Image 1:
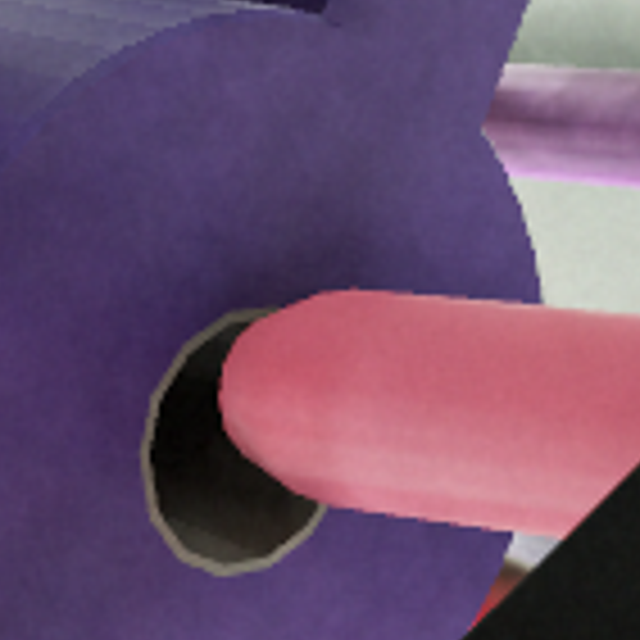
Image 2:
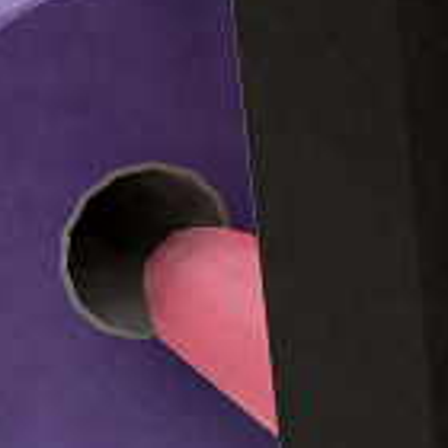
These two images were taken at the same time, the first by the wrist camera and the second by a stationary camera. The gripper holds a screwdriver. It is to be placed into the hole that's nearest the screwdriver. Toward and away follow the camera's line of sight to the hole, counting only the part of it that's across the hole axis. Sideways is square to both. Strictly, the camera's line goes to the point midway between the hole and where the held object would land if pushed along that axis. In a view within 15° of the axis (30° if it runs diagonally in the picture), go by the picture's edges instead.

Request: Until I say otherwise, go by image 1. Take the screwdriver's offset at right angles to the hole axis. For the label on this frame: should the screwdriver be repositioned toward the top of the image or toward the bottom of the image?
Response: Bottom
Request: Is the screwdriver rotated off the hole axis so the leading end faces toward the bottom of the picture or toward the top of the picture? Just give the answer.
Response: down
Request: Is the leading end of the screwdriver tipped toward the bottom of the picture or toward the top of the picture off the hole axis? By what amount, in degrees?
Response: 8 deg down
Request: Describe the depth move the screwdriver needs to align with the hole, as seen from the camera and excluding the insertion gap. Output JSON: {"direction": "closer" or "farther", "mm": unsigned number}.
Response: {"direction": "farther", "mm": 1}
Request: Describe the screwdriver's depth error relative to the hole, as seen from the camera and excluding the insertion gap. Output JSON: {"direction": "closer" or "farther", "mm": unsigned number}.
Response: {"direction": "closer", "mm": 1}
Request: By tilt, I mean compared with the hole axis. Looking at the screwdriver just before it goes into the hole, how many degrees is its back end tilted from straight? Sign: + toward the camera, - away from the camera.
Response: -3°
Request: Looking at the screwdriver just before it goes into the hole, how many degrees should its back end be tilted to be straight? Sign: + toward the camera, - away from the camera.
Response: +3°
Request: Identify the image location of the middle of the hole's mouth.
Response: (249, 442)
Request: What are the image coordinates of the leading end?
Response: (271, 389)
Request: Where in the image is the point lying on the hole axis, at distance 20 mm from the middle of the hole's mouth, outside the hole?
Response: (543, 548)
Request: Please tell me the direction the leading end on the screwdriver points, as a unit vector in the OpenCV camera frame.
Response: [-0.71, -0.15, 0.68]
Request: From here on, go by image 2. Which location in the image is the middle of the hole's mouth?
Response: (147, 250)
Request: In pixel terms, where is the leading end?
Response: (187, 272)
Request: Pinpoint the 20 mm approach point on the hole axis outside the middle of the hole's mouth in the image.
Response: (262, 318)
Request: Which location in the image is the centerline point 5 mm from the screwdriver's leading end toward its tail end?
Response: (217, 297)
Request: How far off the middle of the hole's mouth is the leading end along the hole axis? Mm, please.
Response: 1 mm
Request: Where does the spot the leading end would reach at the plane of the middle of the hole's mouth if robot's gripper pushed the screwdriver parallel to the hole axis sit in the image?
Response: (180, 267)
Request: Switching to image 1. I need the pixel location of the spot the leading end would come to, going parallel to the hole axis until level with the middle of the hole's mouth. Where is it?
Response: (252, 382)
